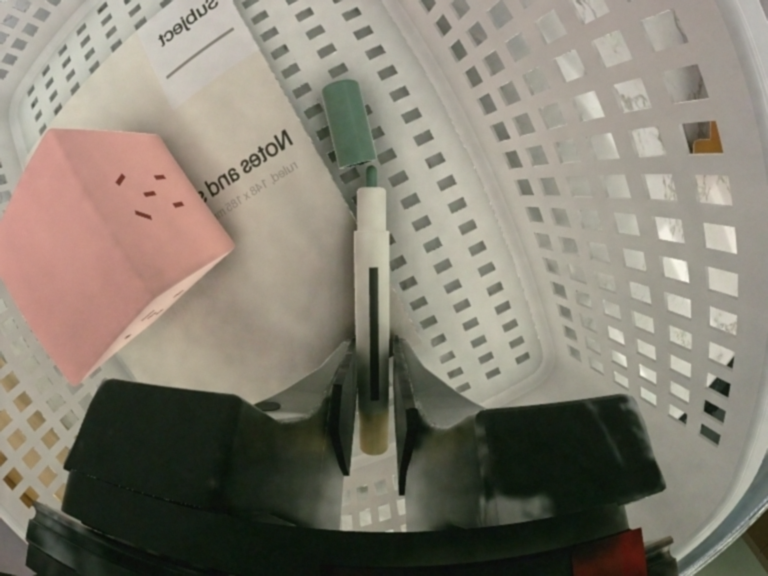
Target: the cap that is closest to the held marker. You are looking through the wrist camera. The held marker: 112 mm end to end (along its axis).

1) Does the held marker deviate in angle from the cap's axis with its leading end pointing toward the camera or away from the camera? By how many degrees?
Away, 5°
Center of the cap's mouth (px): [358, 164]
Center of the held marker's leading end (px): [371, 165]
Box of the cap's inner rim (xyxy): [344, 160, 372, 167]
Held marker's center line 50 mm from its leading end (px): [372, 306]
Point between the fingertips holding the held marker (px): [373, 335]
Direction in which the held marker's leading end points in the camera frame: [0.00, -0.98, -0.19]
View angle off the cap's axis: 86°
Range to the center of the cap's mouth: 12.8 cm
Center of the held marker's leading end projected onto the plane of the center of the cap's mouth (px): [370, 161]
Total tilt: 14°
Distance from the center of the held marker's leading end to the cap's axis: 4.4 mm
